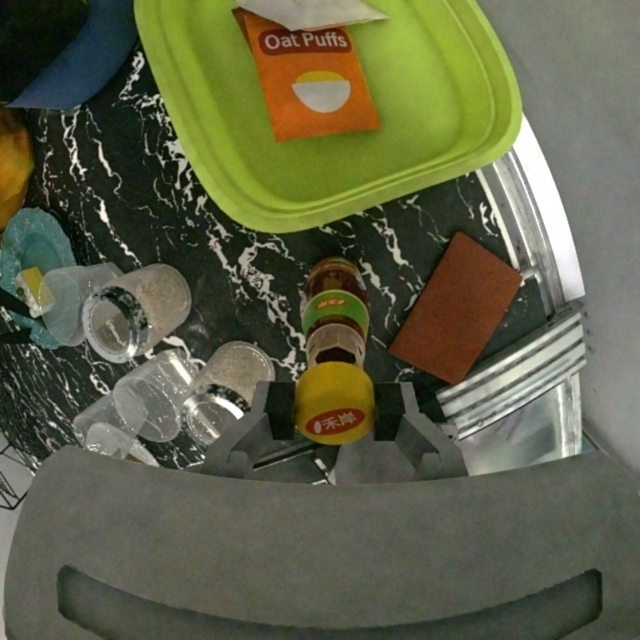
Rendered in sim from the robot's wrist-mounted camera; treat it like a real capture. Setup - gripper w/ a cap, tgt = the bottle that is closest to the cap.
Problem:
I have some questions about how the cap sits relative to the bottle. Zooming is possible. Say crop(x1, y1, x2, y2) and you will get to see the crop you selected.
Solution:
crop(260, 310, 380, 430)
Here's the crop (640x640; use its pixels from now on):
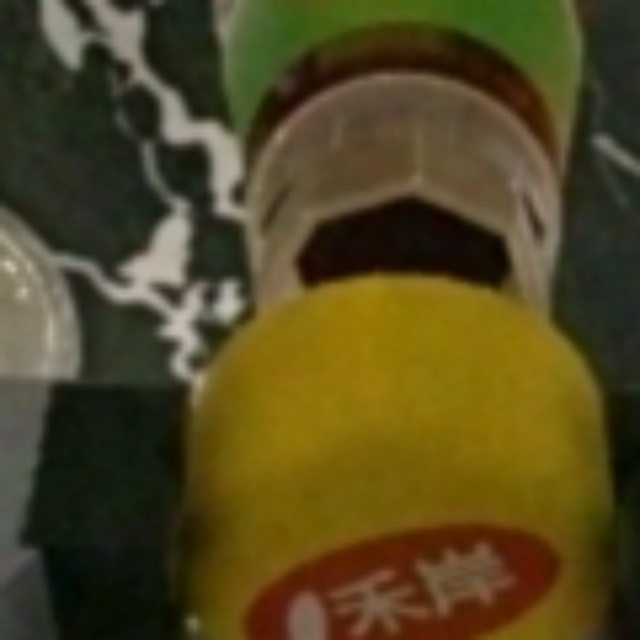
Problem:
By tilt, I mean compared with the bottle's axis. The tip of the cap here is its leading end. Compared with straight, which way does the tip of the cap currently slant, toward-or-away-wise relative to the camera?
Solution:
Toward the camera
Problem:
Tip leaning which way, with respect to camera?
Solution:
Toward the camera.
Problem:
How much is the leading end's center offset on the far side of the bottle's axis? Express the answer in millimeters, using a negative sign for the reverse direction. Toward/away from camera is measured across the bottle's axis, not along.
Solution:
-0.1
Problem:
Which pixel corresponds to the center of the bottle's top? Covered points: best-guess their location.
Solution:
[401, 311]
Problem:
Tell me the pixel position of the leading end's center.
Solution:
[397, 432]
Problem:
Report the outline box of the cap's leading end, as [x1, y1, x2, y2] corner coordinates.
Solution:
[193, 273, 600, 567]
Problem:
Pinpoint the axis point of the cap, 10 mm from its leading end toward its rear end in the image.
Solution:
[397, 527]
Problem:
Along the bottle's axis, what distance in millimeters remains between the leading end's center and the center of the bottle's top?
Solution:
19.7 mm
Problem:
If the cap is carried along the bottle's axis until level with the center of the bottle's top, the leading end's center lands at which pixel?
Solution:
[397, 311]
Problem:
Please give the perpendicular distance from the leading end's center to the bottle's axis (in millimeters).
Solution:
0.3 mm
